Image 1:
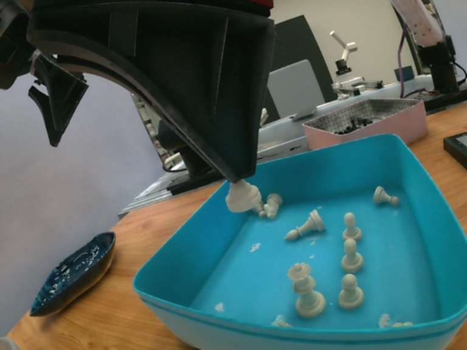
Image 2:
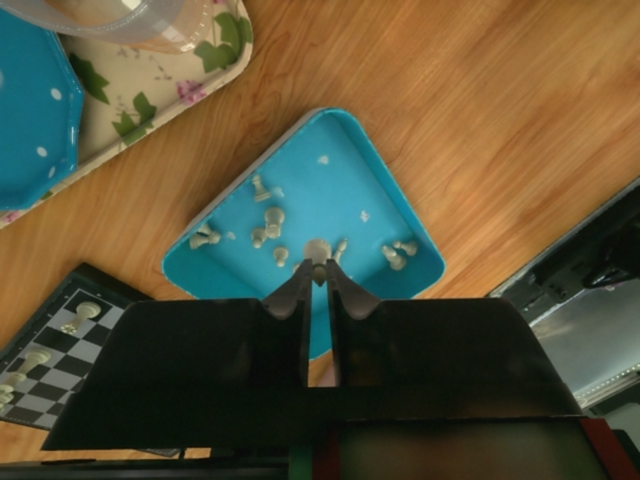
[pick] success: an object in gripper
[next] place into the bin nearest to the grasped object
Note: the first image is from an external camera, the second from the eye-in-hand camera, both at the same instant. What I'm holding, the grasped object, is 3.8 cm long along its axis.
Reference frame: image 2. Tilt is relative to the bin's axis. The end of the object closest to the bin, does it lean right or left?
It leans right.
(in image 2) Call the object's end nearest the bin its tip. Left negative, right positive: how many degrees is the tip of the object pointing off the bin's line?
4°
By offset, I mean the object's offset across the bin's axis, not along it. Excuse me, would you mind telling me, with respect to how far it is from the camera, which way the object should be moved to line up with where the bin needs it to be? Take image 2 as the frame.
Farther from the camera
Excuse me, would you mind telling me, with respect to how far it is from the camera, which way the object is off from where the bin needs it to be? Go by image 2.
Too near the camera
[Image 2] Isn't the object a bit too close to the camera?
Yes
